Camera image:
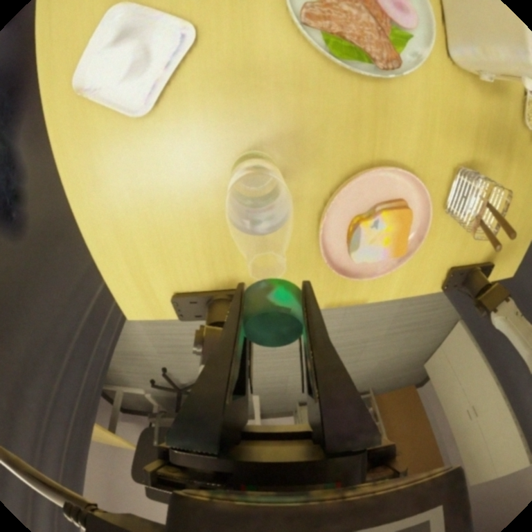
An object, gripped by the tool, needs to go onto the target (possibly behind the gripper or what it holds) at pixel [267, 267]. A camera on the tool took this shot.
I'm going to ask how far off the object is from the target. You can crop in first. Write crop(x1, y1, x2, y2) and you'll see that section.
crop(200, 210, 350, 360)
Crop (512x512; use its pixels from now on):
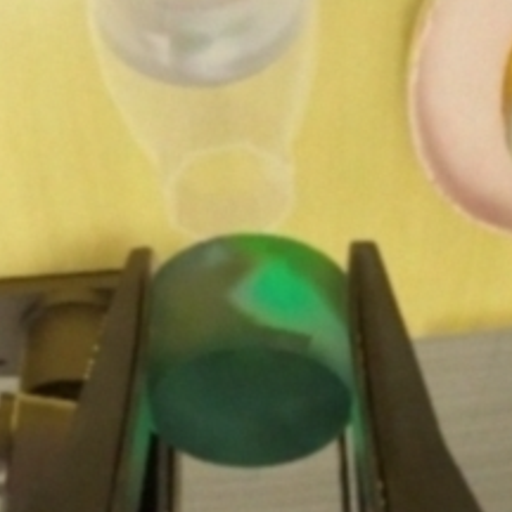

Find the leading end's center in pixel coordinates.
[249, 313]

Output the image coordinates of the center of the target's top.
[229, 197]

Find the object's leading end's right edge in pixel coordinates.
[357, 305]

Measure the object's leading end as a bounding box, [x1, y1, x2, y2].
[141, 232, 356, 381]

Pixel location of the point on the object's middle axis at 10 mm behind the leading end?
[250, 364]

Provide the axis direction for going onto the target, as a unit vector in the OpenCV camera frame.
[-0.08, -0.61, 0.78]

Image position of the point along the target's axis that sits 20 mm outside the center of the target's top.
[239, 273]

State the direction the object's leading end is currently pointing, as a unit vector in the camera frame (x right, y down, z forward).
[0.01, -0.61, 0.79]

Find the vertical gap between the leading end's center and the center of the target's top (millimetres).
32.5

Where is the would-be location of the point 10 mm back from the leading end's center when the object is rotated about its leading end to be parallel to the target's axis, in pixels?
[256, 365]

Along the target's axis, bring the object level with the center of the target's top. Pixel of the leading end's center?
[230, 181]

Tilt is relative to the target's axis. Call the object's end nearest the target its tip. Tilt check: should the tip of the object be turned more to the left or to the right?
left

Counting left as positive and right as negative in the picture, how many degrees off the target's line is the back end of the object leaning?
5.0°

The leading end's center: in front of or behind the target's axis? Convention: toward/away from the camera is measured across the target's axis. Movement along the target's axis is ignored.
in front

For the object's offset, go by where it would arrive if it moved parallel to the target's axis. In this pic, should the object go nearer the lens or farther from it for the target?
Farther

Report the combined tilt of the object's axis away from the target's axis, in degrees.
5.1
